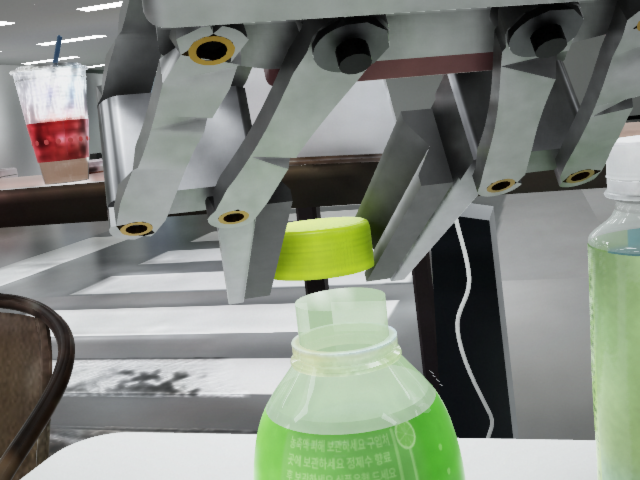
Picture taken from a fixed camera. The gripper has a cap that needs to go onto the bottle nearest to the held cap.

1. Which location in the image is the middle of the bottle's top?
(339, 298)

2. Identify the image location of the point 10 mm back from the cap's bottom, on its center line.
(316, 234)

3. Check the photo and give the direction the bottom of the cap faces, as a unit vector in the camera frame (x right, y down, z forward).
[0.11, 0.99, 0.13]

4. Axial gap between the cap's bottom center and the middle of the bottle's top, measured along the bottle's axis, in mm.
8.8 mm

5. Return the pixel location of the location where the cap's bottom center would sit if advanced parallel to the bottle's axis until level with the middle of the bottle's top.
(323, 299)

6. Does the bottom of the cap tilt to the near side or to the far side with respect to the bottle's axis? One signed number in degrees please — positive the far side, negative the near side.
-2

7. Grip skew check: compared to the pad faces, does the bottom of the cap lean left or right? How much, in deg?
0°

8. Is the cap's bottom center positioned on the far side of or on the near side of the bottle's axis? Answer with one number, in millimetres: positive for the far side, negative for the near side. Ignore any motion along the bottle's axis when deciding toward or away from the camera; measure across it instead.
1.2

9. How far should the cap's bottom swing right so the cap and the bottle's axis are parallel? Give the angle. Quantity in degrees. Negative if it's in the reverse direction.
0
